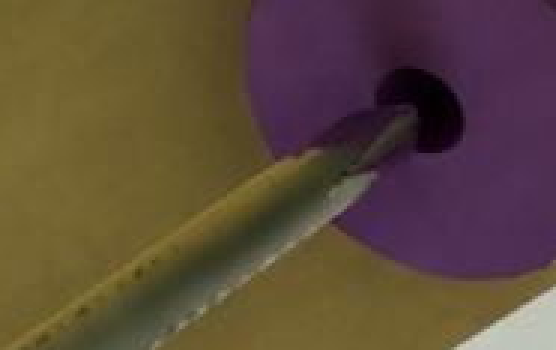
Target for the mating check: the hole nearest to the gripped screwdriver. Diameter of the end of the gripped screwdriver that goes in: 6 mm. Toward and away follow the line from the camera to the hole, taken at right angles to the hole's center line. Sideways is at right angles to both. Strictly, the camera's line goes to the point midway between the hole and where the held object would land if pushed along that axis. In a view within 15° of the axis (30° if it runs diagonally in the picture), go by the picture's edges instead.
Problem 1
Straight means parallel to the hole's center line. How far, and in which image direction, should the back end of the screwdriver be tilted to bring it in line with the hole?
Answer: 9° to the right
